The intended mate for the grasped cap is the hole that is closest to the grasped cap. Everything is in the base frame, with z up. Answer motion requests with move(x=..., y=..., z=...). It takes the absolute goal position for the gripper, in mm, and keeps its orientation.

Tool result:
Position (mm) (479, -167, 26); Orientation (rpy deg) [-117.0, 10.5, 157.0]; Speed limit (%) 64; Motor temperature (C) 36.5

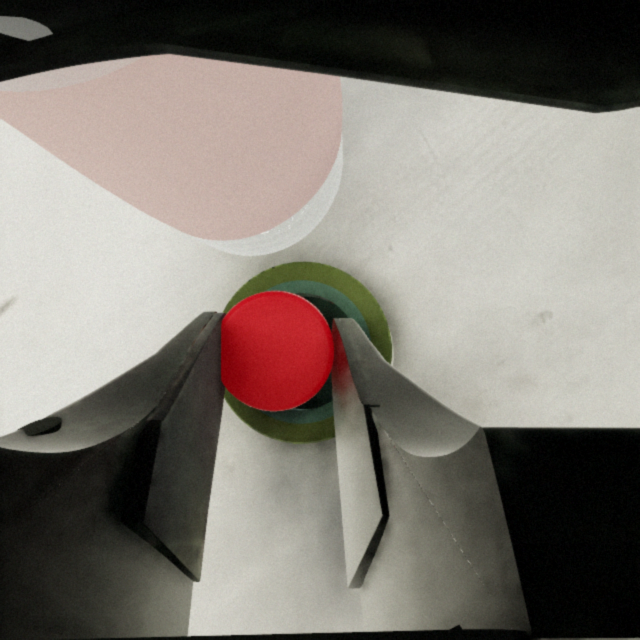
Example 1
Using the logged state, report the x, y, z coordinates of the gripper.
(479, -167, 26)

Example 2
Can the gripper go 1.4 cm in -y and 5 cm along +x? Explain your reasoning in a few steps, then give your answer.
Now at (479, -167, 26)
Move by (50, -14, 0)
x: 479 + 50 = 529
y: -167 - 14 = -181
z: 26 + 0 = 26
Answer: move(x=529, y=-181, z=26)
